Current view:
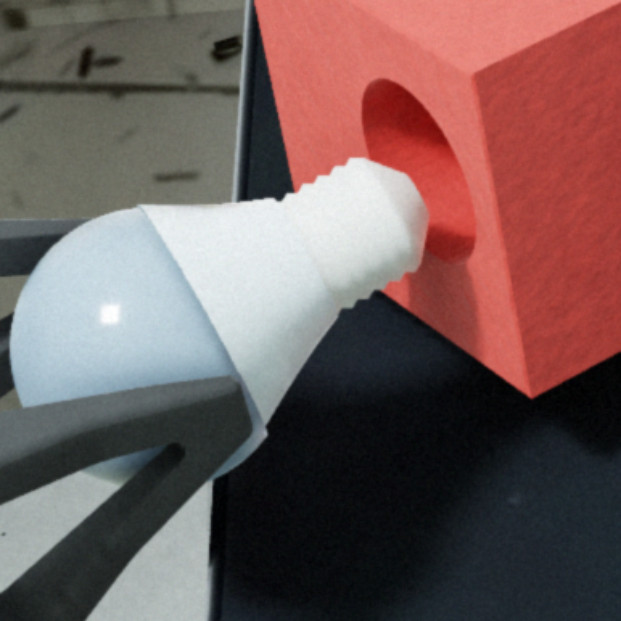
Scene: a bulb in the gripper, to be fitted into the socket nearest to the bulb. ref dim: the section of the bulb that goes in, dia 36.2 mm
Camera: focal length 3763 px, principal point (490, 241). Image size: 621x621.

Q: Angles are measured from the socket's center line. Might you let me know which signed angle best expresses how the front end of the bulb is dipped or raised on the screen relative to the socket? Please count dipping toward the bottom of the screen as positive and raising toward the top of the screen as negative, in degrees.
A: -3°
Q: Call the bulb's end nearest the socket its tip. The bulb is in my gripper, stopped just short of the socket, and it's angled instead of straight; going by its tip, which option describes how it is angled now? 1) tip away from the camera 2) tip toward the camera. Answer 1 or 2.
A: 2
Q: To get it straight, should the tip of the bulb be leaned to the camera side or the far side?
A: Lean it 16° to the far side.
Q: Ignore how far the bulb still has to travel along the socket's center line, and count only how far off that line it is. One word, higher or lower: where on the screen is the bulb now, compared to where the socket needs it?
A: lower
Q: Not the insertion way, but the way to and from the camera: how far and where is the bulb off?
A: 4.4 mm too close to the camera
